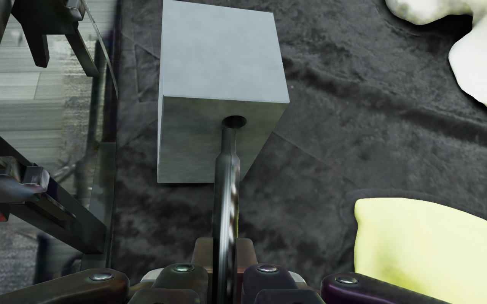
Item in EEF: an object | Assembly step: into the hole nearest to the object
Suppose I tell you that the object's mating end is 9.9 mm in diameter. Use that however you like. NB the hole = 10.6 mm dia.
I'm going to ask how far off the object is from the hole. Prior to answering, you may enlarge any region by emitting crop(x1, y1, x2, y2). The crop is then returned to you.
crop(180, 90, 290, 200)
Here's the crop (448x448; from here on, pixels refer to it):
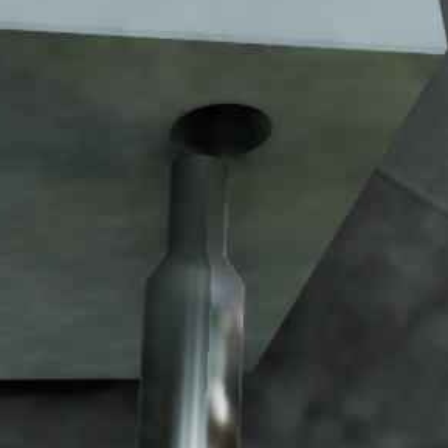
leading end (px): (199, 166)
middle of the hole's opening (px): (221, 131)
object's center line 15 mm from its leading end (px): (193, 304)
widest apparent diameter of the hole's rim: 104 px
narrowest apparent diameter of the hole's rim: 54 px
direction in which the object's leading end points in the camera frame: [0.02, -0.94, 0.33]
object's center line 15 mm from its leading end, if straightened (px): (211, 297)
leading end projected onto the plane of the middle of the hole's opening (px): (198, 147)
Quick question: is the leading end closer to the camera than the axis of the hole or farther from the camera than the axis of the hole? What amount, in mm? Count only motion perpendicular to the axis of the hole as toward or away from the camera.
3 mm farther
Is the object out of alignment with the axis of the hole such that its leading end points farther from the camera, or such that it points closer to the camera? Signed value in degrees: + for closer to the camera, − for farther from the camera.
7
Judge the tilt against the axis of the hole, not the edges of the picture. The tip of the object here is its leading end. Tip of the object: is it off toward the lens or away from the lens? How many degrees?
Toward the lens, 7°
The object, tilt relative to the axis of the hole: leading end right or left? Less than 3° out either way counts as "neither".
right
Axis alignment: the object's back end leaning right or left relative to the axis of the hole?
left
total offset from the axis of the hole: 4 mm
